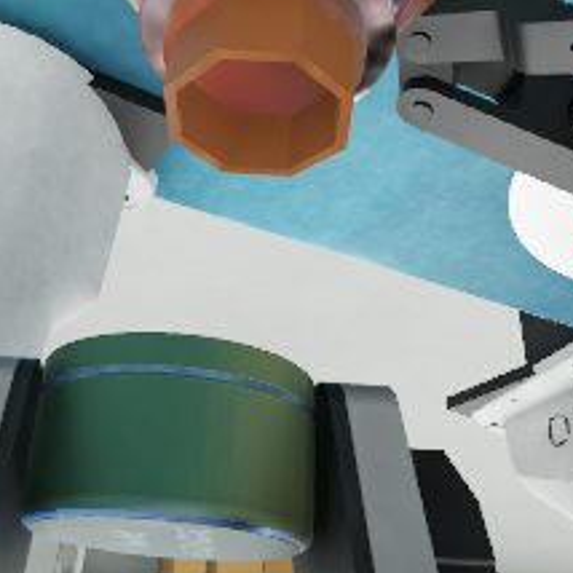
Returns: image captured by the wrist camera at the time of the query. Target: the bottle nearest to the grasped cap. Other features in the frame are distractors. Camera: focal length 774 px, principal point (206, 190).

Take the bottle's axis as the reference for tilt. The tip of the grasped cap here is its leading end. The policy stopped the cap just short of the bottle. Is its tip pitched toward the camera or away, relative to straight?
Its tip is pitched toward the camera.
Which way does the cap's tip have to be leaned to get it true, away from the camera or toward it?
Away
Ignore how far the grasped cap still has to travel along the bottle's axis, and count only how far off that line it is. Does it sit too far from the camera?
Yes.
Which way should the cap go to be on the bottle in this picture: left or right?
right
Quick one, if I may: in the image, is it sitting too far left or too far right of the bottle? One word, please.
left
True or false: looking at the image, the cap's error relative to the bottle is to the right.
False
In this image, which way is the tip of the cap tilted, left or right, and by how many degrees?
Left, 1.8 degrees
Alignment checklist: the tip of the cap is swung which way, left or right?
left
